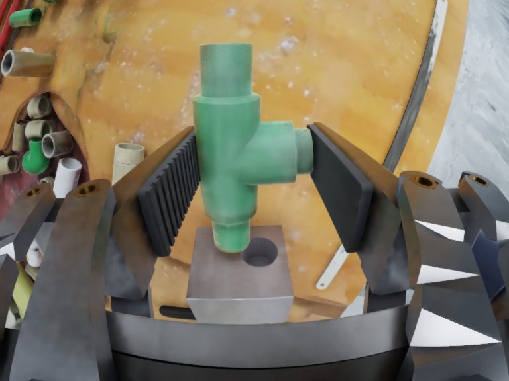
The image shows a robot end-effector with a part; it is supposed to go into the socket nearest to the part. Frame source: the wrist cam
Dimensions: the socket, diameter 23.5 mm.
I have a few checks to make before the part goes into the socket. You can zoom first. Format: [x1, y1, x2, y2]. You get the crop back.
[150, 60, 390, 300]
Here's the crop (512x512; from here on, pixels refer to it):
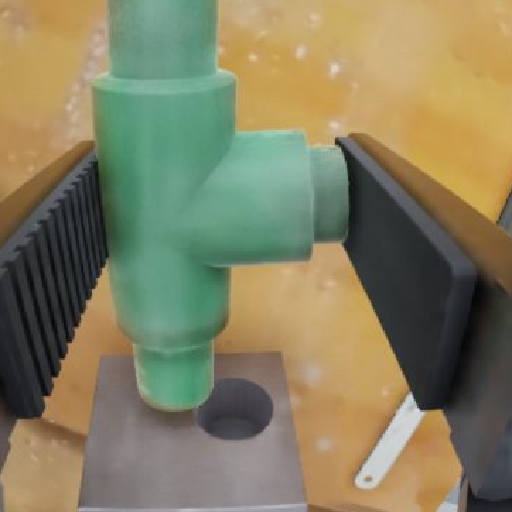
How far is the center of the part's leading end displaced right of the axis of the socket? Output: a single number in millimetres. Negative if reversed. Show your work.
Leading end at [175, 385], socket at [233, 407]
Gap along the axis ≈ 16.2 mm
Pushed straight in, it lands at [179, 421]
Its miss has a component of 54.8 px left
Scale that way ≈ 3.45 px/mm
Offset = 54.8 / 3.45 = 15.9 mm
=> -15.9
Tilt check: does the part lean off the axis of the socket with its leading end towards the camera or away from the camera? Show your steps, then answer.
If it were straight, the part would be seen about 40° from end-on
It's seen about 44° from end-on
Its back end leans 44 - 40 = 4° away from the camera, so its leading end points towards the camera
=> Towards
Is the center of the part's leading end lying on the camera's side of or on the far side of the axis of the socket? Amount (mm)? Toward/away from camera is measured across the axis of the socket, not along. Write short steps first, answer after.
Leading end at [175, 385], socket at [233, 407]
Gap along the axis ≈ 16.2 mm
Pushed straight in, it lands at [179, 421]
Its miss has a component of 11.7 px towards the camera
Scale that way ≈ 2.72 px/mm
Offset = 11.7 / 2.72 = 4.3 mm
=> 4.3 mm to the camera's side
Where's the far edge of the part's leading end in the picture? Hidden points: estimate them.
[176, 359]
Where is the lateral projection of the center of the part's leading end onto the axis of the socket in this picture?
[234, 371]
